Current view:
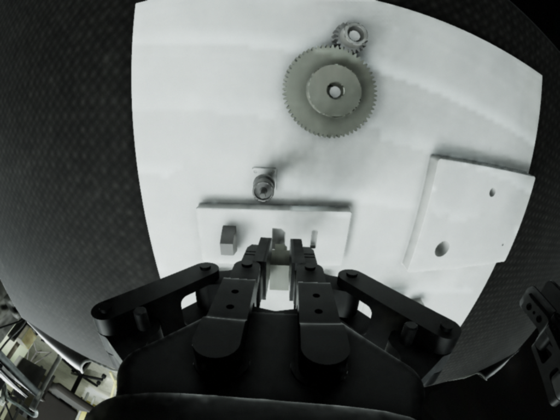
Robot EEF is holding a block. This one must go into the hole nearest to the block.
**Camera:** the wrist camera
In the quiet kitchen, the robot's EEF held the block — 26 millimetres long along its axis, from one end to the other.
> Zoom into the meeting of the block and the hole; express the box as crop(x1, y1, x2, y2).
crop(210, 200, 310, 300)
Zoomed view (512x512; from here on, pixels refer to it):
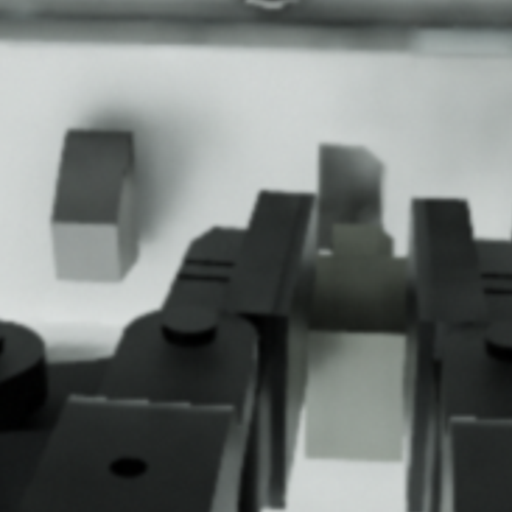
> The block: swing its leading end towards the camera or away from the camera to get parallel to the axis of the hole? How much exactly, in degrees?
away, 2 degrees
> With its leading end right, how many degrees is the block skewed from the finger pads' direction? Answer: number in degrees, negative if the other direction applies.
0
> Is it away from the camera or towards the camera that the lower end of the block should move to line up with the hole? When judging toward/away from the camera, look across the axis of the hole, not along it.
towards
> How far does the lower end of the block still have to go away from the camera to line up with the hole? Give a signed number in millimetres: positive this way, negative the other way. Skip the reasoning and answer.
-1.1
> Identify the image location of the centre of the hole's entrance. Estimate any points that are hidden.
(351, 199)
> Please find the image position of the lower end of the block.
(362, 274)
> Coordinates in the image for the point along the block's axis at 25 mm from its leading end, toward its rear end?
(355, 394)
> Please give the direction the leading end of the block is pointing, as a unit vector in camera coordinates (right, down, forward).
[0.04, -0.44, 0.90]
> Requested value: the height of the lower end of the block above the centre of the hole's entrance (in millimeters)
18.2 mm
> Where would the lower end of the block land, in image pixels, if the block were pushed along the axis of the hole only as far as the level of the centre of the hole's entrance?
(360, 205)
